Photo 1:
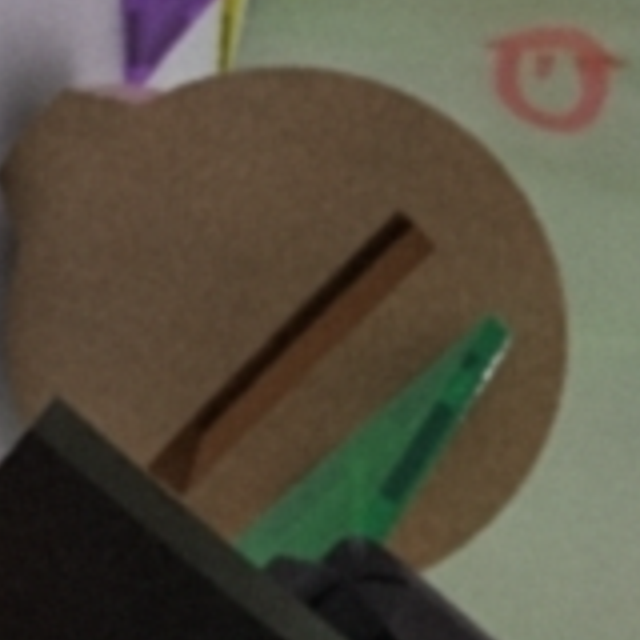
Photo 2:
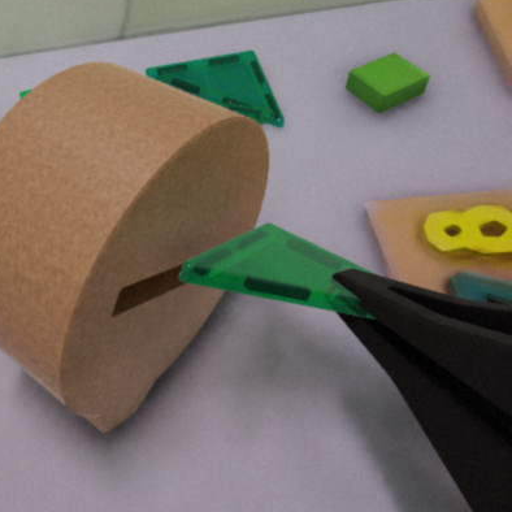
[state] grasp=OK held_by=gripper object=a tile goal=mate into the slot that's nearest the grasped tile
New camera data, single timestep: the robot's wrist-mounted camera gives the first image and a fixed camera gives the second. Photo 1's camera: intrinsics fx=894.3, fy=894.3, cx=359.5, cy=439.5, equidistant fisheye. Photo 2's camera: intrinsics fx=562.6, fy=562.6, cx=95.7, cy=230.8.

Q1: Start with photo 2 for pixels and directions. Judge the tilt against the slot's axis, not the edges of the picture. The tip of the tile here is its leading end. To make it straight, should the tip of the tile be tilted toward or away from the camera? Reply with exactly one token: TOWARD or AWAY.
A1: AWAY

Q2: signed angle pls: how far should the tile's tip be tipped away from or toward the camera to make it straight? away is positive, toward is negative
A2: +3°

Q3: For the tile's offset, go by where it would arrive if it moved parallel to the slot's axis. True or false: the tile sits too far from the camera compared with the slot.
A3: False

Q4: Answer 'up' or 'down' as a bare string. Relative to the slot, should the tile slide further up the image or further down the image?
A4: down

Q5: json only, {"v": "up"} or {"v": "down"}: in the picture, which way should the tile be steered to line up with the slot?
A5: {"v": "down"}
